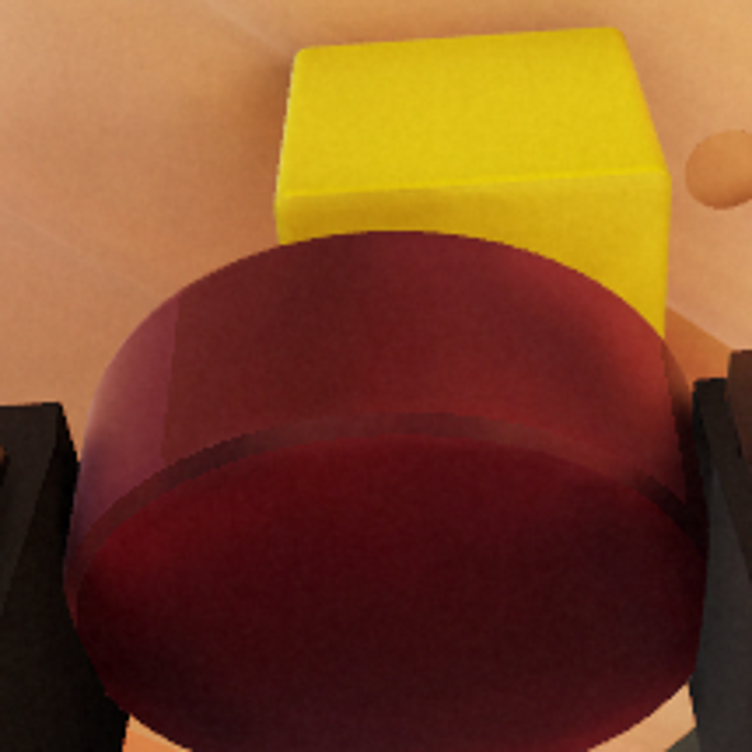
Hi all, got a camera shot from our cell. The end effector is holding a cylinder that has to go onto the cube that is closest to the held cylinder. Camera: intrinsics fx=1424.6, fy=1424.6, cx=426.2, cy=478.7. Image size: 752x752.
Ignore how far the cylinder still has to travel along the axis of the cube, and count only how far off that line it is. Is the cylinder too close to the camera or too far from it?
Too close
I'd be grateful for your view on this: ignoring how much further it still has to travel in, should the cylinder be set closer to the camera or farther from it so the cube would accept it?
farther
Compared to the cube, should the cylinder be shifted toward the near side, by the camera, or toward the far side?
Toward the far side, 2.1 mm.
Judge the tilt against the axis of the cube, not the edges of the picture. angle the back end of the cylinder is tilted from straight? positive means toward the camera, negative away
-12°
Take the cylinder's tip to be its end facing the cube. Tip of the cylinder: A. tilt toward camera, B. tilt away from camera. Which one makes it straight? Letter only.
B
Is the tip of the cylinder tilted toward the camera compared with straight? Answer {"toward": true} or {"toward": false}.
{"toward": true}
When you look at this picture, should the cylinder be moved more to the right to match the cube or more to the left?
right
